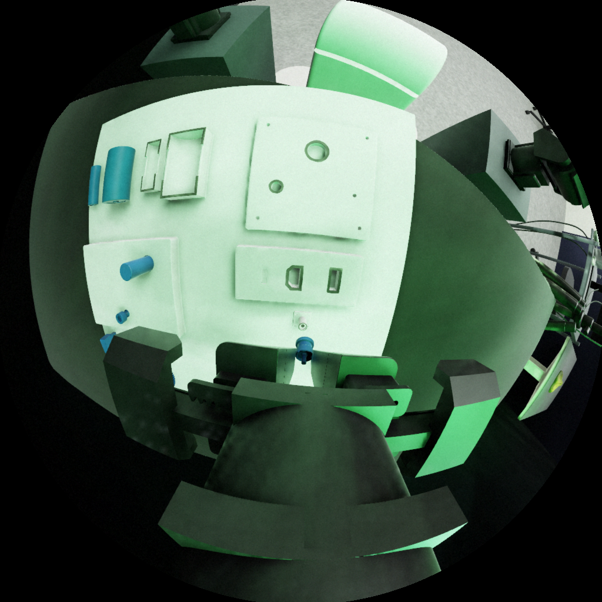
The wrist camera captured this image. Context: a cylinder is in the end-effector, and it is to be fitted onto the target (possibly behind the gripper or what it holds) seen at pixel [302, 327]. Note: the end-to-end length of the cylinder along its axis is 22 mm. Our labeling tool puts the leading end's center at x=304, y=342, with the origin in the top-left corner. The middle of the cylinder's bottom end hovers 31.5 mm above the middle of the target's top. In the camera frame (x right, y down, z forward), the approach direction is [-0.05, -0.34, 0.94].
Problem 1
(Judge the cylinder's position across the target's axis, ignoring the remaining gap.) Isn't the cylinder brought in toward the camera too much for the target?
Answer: Yes

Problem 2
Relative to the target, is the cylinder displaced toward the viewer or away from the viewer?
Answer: Toward the viewer

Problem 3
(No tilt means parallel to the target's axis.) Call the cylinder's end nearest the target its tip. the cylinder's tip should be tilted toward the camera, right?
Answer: no

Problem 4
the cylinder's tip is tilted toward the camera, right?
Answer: yes

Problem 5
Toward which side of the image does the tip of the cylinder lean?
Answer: Right

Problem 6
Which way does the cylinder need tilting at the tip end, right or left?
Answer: Left
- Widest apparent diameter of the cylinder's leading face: 18 px
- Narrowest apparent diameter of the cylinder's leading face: 13 px
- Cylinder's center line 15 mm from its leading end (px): x=304, y=356
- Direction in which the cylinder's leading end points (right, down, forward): [0.05, -0.54, 0.84]
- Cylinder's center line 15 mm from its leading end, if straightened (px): x=306, y=353
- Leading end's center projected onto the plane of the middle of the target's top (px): x=302, y=325
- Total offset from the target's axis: 2 mm
